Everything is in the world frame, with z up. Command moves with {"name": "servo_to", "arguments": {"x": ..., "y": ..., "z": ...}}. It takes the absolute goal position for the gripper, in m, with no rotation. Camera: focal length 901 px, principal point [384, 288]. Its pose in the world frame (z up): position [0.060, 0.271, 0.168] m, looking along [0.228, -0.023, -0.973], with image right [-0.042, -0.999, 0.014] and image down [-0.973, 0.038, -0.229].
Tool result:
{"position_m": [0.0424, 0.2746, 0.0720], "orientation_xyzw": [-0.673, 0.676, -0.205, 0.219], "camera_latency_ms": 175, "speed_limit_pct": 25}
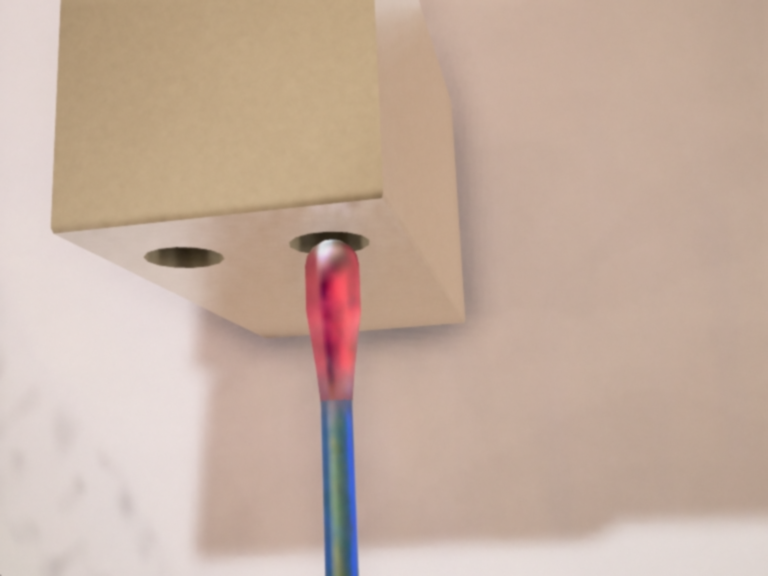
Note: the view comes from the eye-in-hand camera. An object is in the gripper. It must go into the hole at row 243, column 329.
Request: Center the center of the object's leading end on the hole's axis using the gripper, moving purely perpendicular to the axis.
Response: {"name": "servo_to", "arguments": {"x": 0.0424, "y": 0.2751, "z": 0.0636}}

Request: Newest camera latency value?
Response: 175 ms
